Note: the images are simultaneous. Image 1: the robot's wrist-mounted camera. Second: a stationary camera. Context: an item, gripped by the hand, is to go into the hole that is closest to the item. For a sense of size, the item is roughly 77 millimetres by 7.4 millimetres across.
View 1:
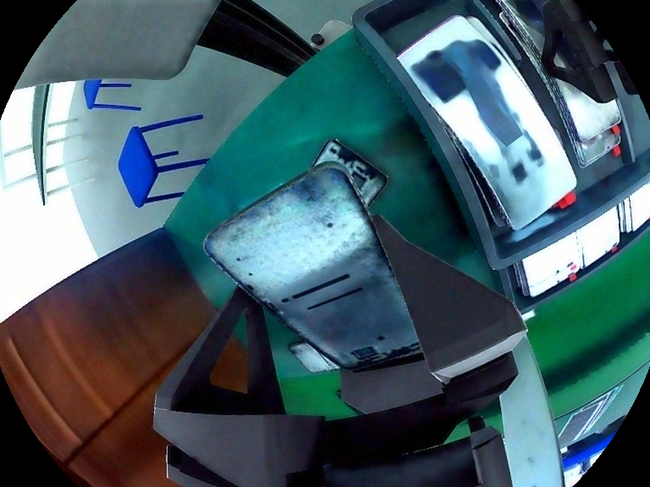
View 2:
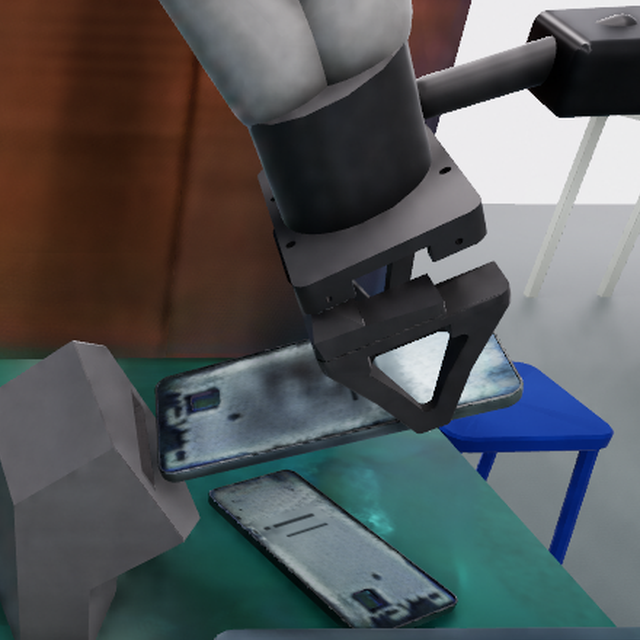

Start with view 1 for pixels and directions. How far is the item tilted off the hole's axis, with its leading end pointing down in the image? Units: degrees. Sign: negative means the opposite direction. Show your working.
Leading end at (387, 357)
50 mm back along its center line: (365, 332)
If it were straight, that would be at (358, 350)
The difference has a component of 19.6 px up in the image
At about 1.44 px/mm, that's 19.6 / 1.44 = 13.6 mm
Its tail end leans asin(13.6 / 50) = 16° that way, so its leading end points down in the image
=> 16

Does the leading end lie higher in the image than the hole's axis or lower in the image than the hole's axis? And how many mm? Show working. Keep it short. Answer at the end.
Leading end at (387, 357), hole at (392, 359)
Gap along the axis ≈ 8.3 mm
Pushed straight in, it lands at (390, 357)
Its miss has a component of 1.6 px up in the image
Scale that way ≈ 1.12 px/mm
Offset = 1.6 / 1.12 = 1.4 mm
=> higher, 1.4 mm

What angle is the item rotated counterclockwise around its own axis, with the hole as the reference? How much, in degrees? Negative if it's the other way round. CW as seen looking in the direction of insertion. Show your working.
Across its leading end, its midline runs from (350, 367) to (426, 343)
Matched to the hole, that would run from (350, 362) to (427, 349)
So it's rolled about 9° counterclockwise
=> 9

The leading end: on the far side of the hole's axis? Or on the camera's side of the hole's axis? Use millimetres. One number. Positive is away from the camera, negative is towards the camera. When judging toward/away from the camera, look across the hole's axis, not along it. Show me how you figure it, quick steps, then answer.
View 1: leading end at (387, 357), hole at (392, 359)
View 2: leading end at (157, 430), hole at (142, 436)
Let g be the gap along the axis, d the offset away from view 1's camera, and s the offset downward in view 1
s ≈ -1.4 mm
In view 1 it looks 5.1 mm out along the axis: 0.38 g + 0.93 d + 0.01 s = 5.1
In view 2 it looks 8.6 mm out along the axis: 0.98 g + 0.2 d - 0.02 s = 8.6
Solving: g = 8.3 mm, d = 2.1 mm
=> 2.1
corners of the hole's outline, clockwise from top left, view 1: (351, 360), (437, 341), (439, 356), (352, 373)
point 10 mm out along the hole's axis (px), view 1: (388, 359)
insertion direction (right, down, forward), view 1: [0.60, 0.47, 0.65]
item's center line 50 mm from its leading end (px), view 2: (253, 406)
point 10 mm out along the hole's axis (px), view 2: (159, 427)
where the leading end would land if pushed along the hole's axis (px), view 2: (144, 437)

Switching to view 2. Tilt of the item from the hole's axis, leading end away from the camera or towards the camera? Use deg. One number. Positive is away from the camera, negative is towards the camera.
-1

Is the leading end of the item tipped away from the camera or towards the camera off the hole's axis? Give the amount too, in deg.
towards, 1 degree
